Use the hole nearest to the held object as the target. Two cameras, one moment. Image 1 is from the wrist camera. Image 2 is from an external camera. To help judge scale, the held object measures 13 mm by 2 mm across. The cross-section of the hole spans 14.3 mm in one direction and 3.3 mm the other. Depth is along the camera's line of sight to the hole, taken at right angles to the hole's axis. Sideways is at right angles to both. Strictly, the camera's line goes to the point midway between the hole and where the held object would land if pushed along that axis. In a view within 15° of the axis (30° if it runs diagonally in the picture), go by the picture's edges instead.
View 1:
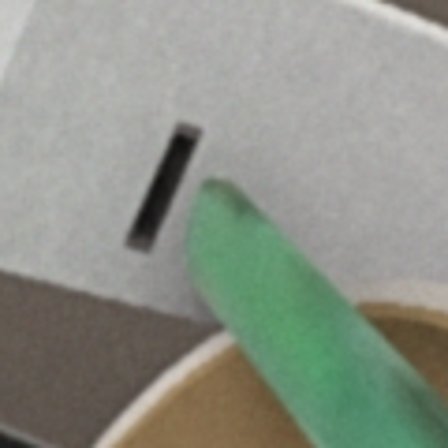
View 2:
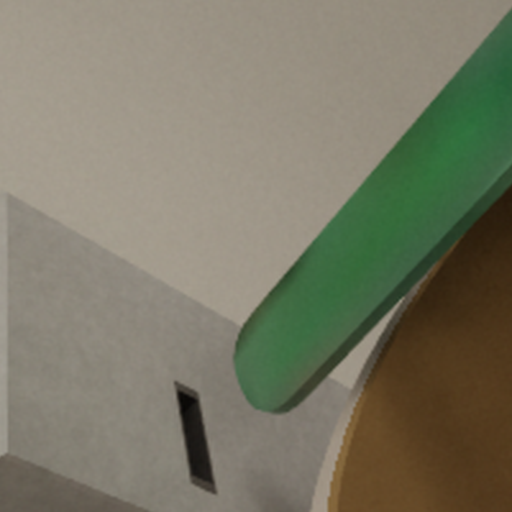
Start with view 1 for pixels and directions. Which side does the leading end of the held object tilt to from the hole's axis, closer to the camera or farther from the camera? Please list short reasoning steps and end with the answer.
If it were straight, the held object would be seen about 35° from end-on
It's seen about 30° from end-on
Its rear end leans 35 - 30 = 5° closer to the camera, so its leading end points farther from the camera
So: Farther
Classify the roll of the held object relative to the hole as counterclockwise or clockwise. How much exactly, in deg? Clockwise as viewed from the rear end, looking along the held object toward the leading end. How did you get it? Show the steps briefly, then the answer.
Across its leading end, its midline runs from (189, 253) to (206, 177)
Matched to the hole, that would run from (181, 251) to (214, 179)
So it's rolled about 13° counterclockwise
So: 13 degrees counterclockwise
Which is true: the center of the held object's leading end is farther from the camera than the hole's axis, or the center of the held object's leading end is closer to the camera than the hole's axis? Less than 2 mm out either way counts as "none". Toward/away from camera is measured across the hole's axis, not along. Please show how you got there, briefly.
View 1: leading end at (198, 215), hole at (163, 187)
View 2: leading end at (246, 389), hole at (194, 435)
Let g be the gap along the axis, d the offset away from view 1's camera, and s the offset downward in view 1
s ≈ -0.4 mm
In view 1 it looks 5.3 mm out along the axis: 0.54 g + 0.84 d = 5.3
In view 2 it looks 8.1 mm out along the axis: 0.86 g + 0.13 d - 0.49 s = 8.1
Solving: g = 9.1 mm, d = 0.4 mm
So: none
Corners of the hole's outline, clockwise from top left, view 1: (175, 132), (197, 139), (151, 242), (129, 236)
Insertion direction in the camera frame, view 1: [-0.39, -0.26, 0.88]
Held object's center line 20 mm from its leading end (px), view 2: (355, 268)
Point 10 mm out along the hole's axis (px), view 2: (249, 384)
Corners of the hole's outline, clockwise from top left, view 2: (177, 389), (197, 399), (213, 484), (191, 474)
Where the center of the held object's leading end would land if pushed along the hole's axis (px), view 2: (197, 435)
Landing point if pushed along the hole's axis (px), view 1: (167, 187)
